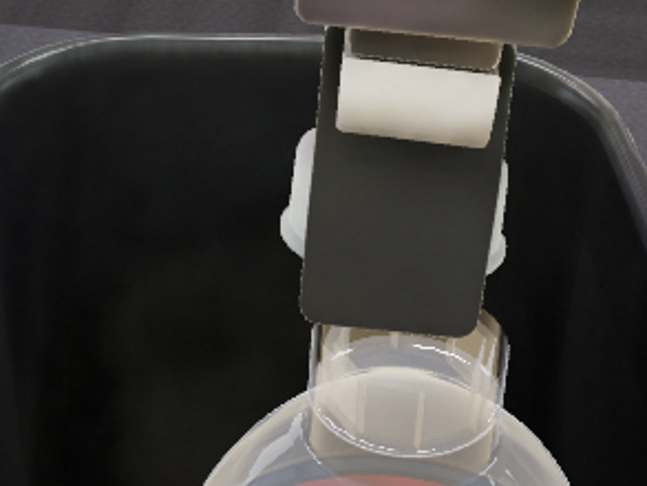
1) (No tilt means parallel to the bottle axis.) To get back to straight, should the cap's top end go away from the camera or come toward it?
Toward

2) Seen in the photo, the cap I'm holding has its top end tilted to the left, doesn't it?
No

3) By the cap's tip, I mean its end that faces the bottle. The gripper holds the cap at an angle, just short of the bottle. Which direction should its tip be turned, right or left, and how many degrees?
Right, 2 degrees

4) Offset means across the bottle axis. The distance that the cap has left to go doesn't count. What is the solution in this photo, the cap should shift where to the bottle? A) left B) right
B

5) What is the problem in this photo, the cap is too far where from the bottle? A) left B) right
A

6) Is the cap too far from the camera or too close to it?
Too far from the camera, by 10.0 mm.

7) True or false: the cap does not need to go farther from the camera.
True
